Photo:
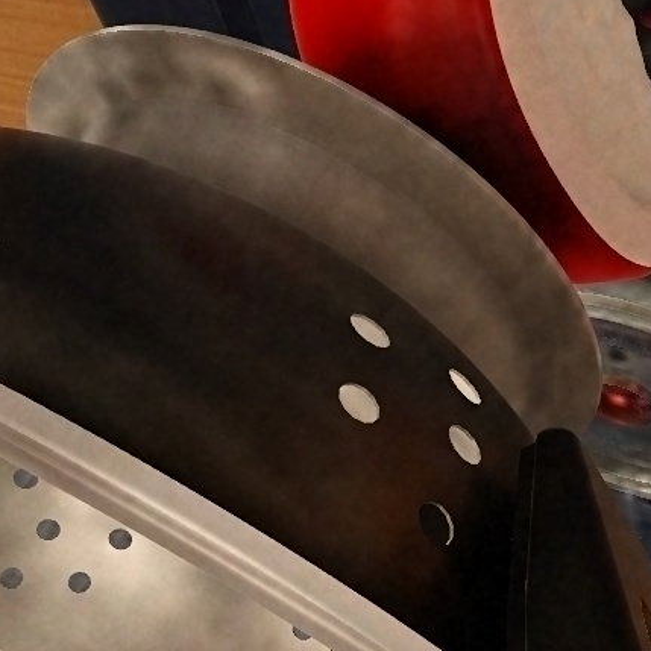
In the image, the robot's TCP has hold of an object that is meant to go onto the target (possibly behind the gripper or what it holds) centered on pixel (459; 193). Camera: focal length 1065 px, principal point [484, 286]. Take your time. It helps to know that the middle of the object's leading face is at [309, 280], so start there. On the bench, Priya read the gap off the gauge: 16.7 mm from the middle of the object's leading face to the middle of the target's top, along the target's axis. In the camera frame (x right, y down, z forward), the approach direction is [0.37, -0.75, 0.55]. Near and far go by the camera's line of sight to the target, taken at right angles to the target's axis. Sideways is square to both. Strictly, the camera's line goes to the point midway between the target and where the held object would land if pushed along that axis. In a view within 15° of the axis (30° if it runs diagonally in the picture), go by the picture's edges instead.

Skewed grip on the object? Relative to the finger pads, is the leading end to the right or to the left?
right
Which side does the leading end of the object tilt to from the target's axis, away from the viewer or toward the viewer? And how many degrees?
1.0° toward
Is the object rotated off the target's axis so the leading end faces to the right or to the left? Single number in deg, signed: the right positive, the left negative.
+1.0
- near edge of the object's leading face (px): [394, 104]
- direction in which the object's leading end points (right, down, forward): [0.39, -0.75, 0.53]
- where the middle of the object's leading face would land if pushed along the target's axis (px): [382, 161]
